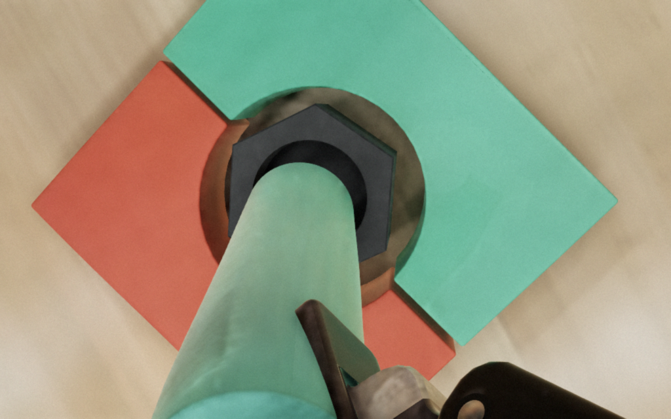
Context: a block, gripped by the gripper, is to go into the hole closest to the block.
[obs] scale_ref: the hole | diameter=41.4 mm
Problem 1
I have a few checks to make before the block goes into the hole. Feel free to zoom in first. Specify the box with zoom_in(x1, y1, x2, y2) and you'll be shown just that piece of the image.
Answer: zoom_in(100, 50, 420, 370)
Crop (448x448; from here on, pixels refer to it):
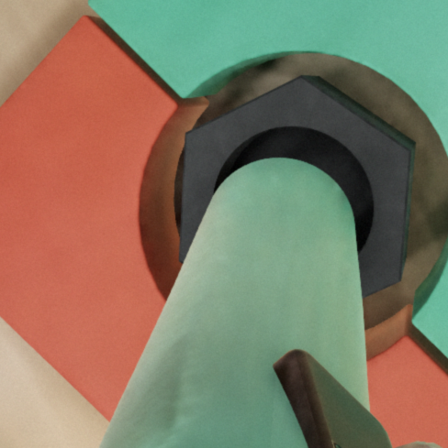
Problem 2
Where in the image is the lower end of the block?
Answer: (280, 228)
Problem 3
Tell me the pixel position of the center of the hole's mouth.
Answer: (292, 207)
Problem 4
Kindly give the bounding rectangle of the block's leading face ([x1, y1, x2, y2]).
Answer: [205, 156, 354, 298]
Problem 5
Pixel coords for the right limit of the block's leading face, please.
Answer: (355, 227)
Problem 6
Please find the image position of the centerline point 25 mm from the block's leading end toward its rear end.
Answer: (275, 260)
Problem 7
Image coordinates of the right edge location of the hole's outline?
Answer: (373, 208)
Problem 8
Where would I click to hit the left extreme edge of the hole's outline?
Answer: (212, 206)
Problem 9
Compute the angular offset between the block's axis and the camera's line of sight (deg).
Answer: 17
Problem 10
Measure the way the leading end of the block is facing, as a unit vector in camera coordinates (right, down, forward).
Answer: [0.00, -0.28, 0.96]
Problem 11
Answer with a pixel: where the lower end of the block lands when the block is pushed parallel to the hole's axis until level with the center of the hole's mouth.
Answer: (284, 225)
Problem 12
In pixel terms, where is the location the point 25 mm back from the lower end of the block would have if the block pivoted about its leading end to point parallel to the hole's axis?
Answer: (263, 244)
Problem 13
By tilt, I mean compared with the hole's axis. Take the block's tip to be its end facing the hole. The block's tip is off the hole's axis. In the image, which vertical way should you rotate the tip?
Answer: Down
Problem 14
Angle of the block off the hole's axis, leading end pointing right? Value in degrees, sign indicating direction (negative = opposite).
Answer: -6
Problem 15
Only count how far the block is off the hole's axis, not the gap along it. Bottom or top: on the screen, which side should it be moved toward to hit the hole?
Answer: top
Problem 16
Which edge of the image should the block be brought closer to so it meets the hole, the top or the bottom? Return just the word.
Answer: top
